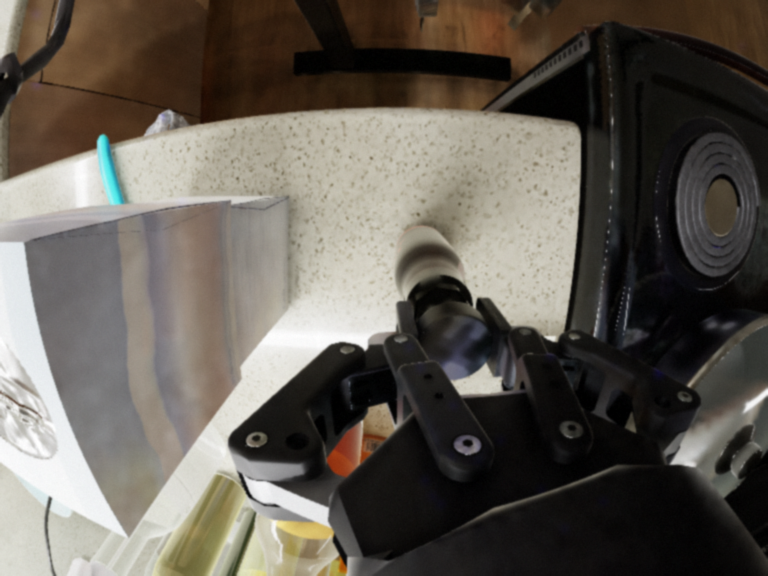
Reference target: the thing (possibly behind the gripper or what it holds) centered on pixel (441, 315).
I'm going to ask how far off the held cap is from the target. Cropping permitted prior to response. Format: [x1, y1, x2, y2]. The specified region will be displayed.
[380, 240, 510, 370]
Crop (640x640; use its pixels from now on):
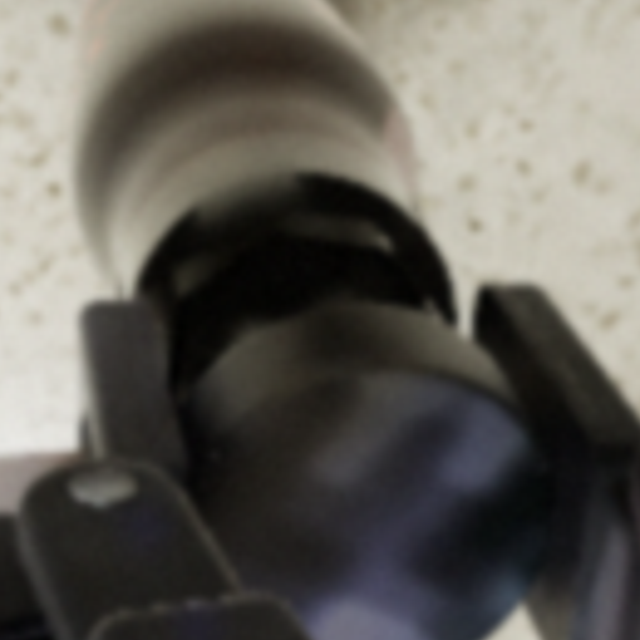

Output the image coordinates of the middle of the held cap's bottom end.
(342, 465)

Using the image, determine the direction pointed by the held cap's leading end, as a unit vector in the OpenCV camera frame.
[-0.03, -0.40, 0.91]

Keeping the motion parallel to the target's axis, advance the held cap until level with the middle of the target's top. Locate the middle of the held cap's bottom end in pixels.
(330, 426)

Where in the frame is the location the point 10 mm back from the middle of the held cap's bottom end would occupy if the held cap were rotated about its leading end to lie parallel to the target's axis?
(357, 513)

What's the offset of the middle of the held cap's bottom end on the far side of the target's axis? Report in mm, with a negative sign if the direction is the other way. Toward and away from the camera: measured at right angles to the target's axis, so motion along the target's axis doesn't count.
+6

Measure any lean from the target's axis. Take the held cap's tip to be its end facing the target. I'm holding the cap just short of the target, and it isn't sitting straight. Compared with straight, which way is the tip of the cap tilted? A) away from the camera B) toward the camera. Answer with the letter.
B

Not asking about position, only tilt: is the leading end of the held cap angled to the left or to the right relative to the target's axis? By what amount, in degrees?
1° left
